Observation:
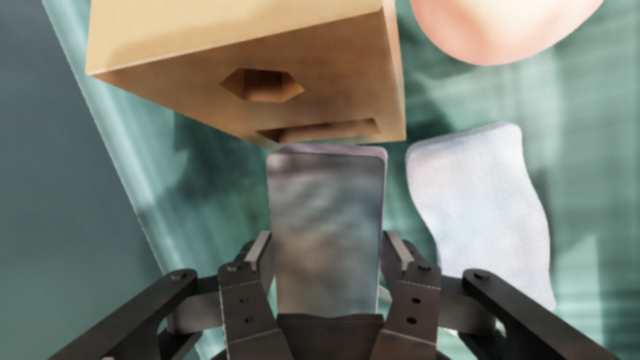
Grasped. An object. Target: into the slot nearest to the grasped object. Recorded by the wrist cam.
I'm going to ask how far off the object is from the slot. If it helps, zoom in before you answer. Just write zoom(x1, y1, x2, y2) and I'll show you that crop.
zoom(220, 30, 550, 360)
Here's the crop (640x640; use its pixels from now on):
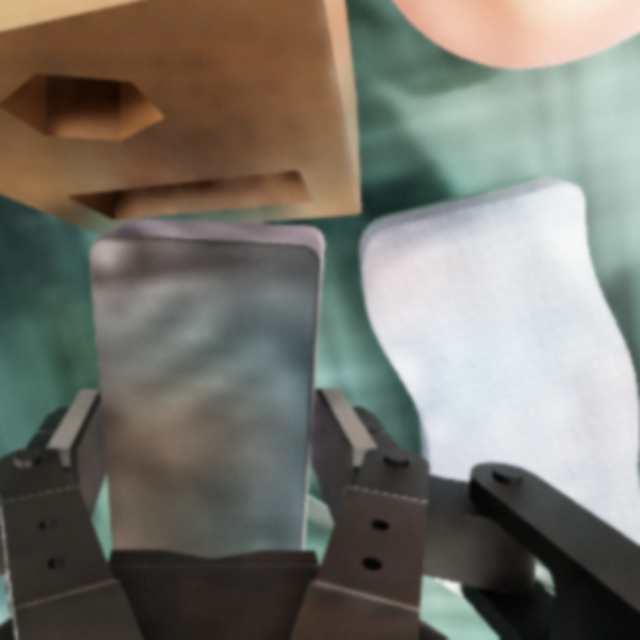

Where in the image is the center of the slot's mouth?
(192, 198)

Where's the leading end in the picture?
(209, 231)

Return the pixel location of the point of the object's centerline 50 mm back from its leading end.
(210, 417)

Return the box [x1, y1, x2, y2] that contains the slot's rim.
[64, 170, 313, 220]

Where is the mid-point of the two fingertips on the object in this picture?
(209, 427)

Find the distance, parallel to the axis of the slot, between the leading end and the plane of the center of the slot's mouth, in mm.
8 mm

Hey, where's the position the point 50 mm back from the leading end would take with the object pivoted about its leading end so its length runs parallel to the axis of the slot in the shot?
(211, 451)

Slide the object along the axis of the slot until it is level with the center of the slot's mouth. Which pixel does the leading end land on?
(208, 196)

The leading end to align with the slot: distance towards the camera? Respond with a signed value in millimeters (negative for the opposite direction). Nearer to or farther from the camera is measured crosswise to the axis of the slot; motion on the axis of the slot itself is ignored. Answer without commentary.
-2

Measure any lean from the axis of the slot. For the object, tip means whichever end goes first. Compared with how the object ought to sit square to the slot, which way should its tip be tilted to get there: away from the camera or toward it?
Away from the camera

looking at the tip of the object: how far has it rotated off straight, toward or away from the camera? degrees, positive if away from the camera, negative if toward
-26.1°

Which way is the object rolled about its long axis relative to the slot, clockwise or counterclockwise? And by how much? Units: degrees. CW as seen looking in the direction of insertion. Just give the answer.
Clockwise, 3.5°
